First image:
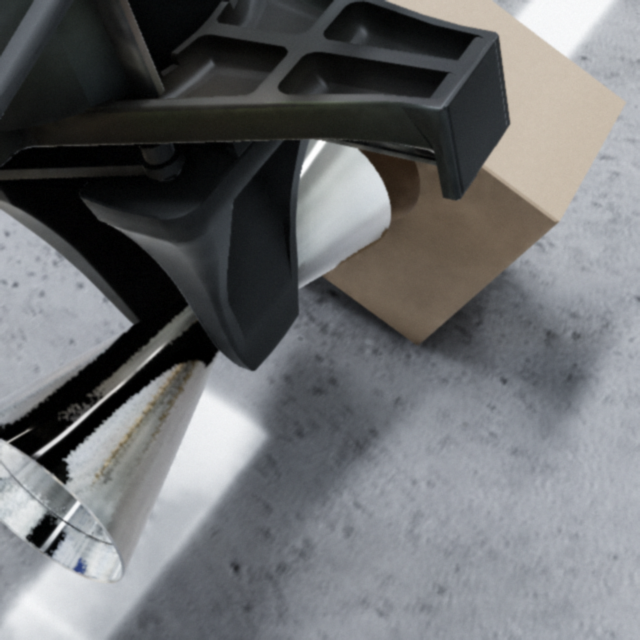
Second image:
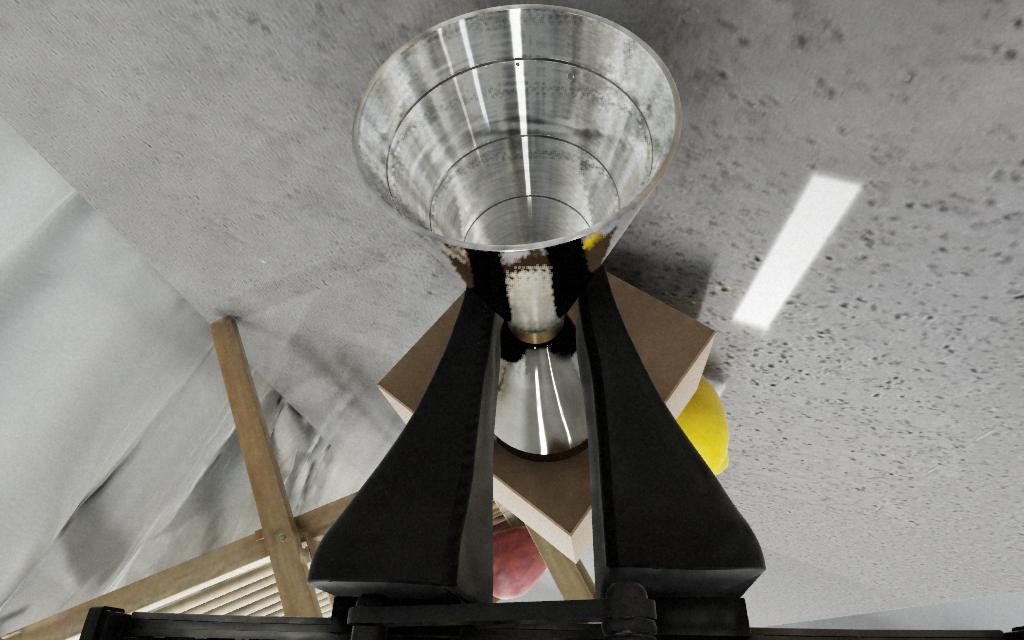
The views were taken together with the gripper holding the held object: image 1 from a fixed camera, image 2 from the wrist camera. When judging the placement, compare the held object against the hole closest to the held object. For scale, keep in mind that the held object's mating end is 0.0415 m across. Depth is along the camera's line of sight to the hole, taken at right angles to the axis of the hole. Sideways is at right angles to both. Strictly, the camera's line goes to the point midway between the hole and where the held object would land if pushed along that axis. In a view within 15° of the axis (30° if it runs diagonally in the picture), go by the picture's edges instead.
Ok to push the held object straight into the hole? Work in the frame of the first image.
Not yet. Swing the held object's rear end 4.3° to the right, pivoting on its leading end. Move the held object 1.5 mm to the right and 1.5 mm away from the viewer. Then push it straight in.
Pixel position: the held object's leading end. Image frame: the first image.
[322, 186]
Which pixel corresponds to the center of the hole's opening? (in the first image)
[347, 161]
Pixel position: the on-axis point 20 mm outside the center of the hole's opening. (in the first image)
[311, 211]
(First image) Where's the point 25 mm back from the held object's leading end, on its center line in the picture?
[269, 245]
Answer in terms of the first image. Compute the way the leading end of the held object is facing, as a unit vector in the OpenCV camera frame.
[0.53, -0.65, 0.54]
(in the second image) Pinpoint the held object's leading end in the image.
[543, 388]
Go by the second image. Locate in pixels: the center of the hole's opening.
[545, 398]
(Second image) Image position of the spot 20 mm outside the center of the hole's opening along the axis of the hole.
[540, 371]
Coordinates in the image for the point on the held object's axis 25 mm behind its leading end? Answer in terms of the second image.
[540, 356]
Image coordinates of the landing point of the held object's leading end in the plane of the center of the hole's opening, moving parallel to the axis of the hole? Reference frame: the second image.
[546, 404]
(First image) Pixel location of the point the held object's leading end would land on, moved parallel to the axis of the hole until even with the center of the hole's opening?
[345, 155]
